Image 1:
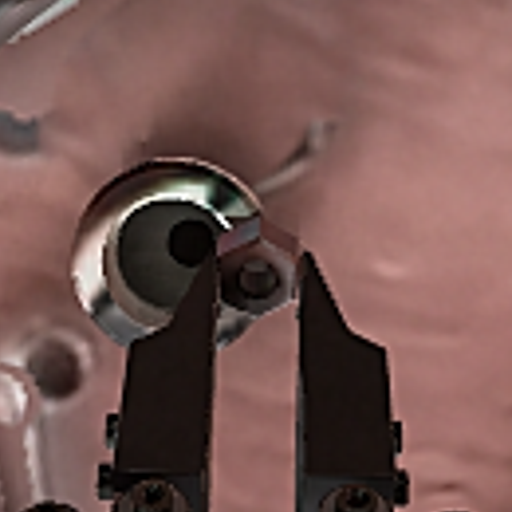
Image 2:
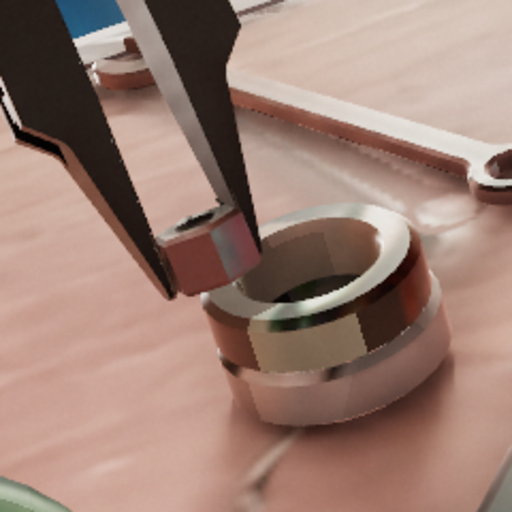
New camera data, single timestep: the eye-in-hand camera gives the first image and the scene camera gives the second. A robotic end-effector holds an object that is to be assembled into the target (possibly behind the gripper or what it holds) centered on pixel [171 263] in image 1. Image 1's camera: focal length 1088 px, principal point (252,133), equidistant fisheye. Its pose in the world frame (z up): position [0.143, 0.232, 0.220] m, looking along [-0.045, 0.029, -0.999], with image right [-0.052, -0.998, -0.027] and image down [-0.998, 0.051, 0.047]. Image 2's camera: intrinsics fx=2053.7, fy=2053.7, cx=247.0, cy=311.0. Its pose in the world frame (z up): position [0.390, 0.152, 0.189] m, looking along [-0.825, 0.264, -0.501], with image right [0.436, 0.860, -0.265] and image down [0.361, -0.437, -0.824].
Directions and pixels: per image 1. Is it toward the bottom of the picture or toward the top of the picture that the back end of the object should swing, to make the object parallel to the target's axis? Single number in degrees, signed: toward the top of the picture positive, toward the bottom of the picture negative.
17
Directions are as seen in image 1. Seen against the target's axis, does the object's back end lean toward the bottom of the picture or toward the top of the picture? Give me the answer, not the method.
down
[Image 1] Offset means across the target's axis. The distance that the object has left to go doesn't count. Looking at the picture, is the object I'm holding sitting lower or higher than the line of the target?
higher
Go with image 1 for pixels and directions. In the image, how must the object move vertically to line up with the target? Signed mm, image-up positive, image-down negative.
-2.5 mm
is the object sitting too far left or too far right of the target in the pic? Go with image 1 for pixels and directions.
too far right
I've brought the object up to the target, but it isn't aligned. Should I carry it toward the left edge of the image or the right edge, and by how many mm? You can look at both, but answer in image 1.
The left edge, 16.0 mm
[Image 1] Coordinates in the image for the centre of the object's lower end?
(257,255)
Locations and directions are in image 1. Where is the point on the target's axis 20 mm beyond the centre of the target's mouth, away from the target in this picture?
(159,283)
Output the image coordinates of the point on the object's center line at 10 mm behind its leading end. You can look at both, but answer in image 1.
(257,280)
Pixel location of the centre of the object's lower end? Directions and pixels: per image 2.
(218,278)
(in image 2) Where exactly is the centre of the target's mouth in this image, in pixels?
(307,259)
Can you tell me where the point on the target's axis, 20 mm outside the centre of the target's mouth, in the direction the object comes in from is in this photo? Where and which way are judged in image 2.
(276,155)
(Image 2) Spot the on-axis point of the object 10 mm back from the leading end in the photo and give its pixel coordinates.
(194,222)
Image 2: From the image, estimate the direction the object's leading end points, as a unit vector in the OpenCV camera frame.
[0.38, 0.89, 0.24]
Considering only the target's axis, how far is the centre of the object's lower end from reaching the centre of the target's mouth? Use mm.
5.4 mm
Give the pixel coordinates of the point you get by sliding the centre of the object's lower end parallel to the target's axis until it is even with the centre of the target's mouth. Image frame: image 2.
(227,305)
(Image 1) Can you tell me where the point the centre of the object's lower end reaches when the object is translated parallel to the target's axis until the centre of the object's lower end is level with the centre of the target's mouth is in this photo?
(258,250)
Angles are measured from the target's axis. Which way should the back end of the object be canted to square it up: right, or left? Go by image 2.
It should be canted right.
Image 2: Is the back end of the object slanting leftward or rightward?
It slants leftward.
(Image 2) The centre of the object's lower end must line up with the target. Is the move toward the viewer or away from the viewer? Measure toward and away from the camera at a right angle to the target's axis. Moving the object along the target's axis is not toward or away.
away
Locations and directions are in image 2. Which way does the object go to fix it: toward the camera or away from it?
Away from the camera, 6.7 mm.
